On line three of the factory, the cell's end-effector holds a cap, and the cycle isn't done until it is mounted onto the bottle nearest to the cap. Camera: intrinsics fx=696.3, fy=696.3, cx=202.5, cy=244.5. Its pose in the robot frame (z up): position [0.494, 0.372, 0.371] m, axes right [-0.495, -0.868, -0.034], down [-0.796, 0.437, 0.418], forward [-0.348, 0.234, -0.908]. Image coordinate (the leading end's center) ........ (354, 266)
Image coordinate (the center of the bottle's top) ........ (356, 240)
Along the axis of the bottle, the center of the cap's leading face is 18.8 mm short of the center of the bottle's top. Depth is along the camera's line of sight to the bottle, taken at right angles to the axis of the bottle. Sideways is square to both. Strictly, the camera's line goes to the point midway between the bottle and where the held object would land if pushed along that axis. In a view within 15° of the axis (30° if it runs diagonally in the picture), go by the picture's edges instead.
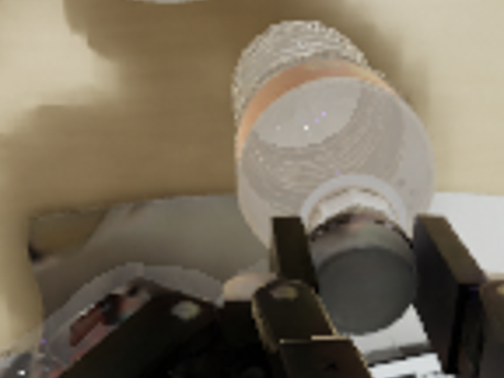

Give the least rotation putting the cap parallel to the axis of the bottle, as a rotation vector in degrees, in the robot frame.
[2, 4, 0]
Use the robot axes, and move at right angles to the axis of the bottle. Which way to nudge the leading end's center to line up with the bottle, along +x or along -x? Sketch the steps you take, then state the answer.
Move right ≈ 3.0 mm, along [-0.10, -0.99, 0.00]
Move to the far side ≈ 3.0 mm, along [-0.99, 0.10, 0.00]
x: 3.0 × -0.1 + 3.0 × -0.99 = -3.3 mm
Answer: -x
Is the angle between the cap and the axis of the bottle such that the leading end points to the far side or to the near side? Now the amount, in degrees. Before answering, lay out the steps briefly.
If it were straight, the cap would be seen about 28° from end-on
It's seen about 33° from end-on
Its tail end leans 33 - 28 = 5° to the far side, so its leading end points to the near side
Answer: 5 degrees to the near side
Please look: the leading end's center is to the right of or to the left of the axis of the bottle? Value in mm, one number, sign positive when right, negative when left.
-3.0
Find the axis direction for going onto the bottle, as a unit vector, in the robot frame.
[0.00, 0.00, -1.00]
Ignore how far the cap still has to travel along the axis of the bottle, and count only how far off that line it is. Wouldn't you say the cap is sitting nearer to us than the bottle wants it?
Yes
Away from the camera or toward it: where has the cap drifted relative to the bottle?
Toward it
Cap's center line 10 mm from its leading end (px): (361, 288)
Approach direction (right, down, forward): [0.03, -0.42, 0.91]
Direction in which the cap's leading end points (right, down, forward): [0.03, -0.49, 0.87]
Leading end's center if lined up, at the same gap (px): (369, 272)
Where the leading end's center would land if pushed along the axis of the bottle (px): (342, 235)
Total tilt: 5 degrees
